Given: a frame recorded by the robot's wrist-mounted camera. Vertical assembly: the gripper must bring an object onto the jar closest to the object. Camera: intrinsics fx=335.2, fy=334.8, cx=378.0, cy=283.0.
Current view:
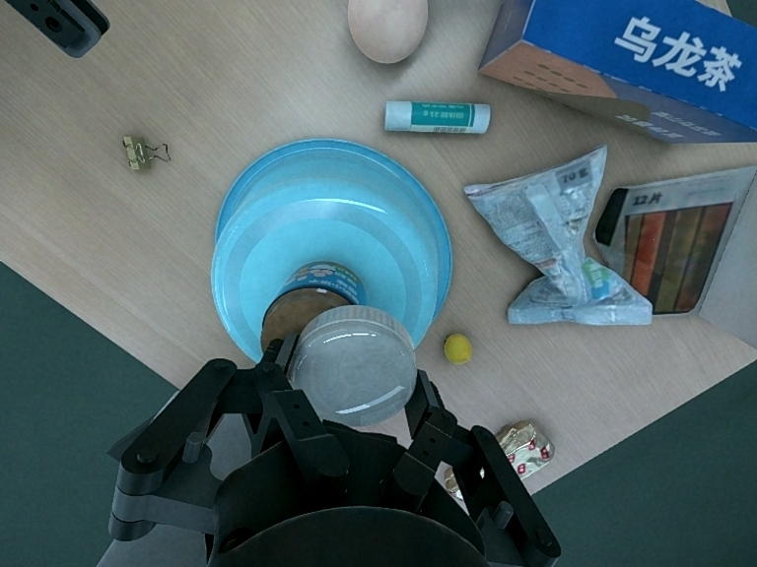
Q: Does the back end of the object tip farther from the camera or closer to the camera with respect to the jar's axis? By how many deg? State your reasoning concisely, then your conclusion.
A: If it were straight, the object would be seen about 34° from end-on
It's seen about 37° from end-on
Its back end leans 37 - 34 = 3° farther from the camera, so its leading end points closer to the camera
Answer: 3° farther
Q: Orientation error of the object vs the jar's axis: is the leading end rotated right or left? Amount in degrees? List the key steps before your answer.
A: Leading end at (355, 356)
20 mm back along its center line: (354, 378)
If it were straight, that would be at (353, 377)
The difference has a component of 0.7 px right
At about 1.84 px/mm, that's 0.7 / 1.84 = 0.4 mm
Its back end leans asin(0.4 / 20) = 1° that way, so its leading end points left
Answer: 1° left
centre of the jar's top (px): (310, 345)
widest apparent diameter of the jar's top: 101 px
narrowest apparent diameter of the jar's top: 85 px
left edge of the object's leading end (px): (297, 345)
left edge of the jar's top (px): (260, 335)
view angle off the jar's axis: 34°
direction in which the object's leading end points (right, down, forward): [-0.02, -0.42, 0.91]
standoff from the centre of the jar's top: 8.9 mm
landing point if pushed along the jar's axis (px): (356, 347)
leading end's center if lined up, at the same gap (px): (308, 353)
